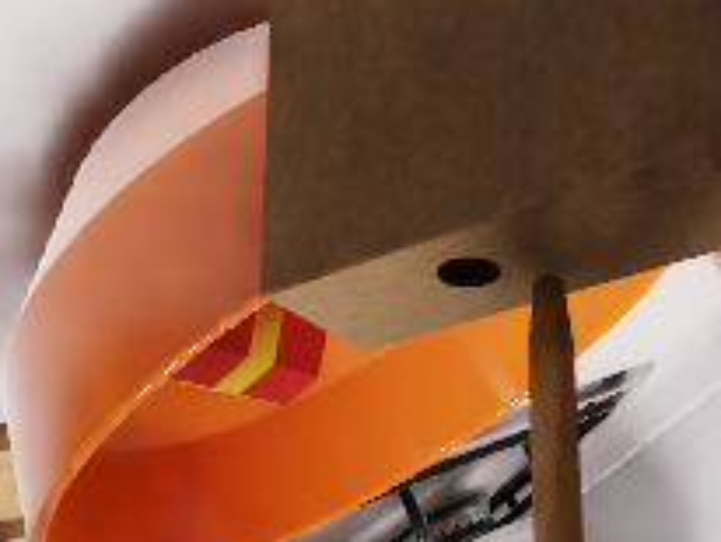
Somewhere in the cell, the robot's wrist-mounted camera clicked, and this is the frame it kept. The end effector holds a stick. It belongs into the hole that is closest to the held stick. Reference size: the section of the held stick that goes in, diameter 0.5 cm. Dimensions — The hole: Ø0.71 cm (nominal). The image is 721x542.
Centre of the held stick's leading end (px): (548, 276)
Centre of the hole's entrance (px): (468, 272)
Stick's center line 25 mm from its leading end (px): (556, 496)
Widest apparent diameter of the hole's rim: 66 px
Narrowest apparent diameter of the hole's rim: 31 px
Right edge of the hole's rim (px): (501, 272)
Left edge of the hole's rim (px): (435, 273)
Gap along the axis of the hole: 1.1 mm
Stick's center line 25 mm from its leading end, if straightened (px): (552, 502)
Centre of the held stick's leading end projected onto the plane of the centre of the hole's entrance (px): (548, 267)
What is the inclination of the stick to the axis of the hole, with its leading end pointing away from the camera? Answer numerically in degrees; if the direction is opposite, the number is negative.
4.1
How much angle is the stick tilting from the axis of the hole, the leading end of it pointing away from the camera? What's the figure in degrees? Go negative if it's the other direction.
4.1
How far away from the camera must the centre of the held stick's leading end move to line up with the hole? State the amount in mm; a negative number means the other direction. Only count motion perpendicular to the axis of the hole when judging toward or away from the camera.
0.7
